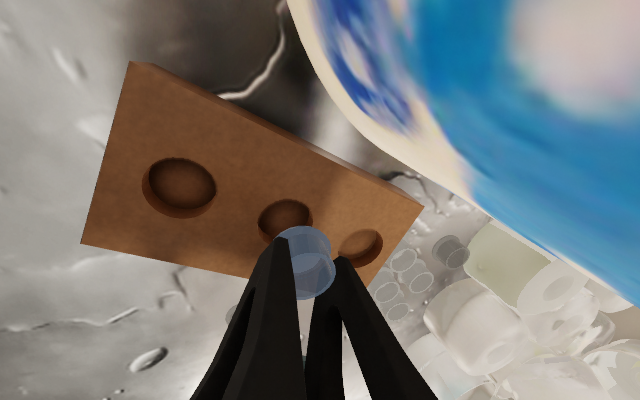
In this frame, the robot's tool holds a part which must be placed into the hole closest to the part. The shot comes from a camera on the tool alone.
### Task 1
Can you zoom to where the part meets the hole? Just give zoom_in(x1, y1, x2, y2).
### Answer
zoom_in(210, 140, 370, 300)
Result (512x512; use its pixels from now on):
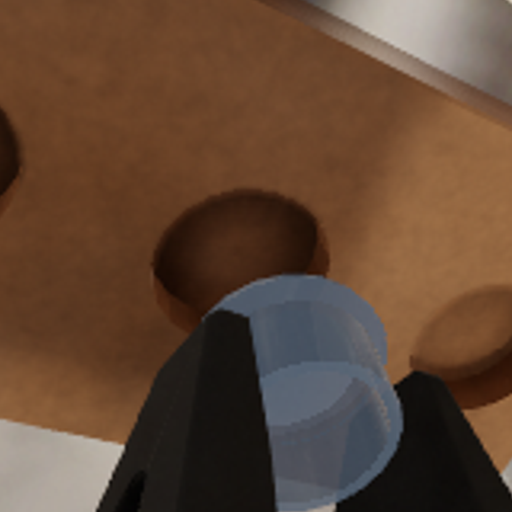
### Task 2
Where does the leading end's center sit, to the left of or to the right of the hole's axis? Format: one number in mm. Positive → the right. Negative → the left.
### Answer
1.9
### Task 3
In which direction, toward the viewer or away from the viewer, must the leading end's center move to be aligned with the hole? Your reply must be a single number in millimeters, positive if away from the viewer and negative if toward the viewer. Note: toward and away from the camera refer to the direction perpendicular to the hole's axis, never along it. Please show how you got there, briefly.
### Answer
Leading end at (285, 358), hole at (242, 269)
Gap along the axis ≈ 24.9 mm
Pushed straight in, it lands at (250, 247)
Its miss has a component of 19.4 px toward the viewer
Scale that way ≈ 6.11 px/mm
Offset = 19.4 / 6.11 = 3.2 mm
=> 3.2
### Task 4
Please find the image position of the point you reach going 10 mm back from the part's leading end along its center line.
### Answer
(302, 419)
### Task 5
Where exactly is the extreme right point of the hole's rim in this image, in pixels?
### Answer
(328, 243)
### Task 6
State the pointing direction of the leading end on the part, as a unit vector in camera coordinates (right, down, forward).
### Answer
[-0.25, -0.44, 0.87]
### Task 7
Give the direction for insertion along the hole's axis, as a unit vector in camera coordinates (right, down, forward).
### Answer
[-0.26, -0.44, 0.86]
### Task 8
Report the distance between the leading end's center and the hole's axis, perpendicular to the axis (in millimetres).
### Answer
3.7 mm
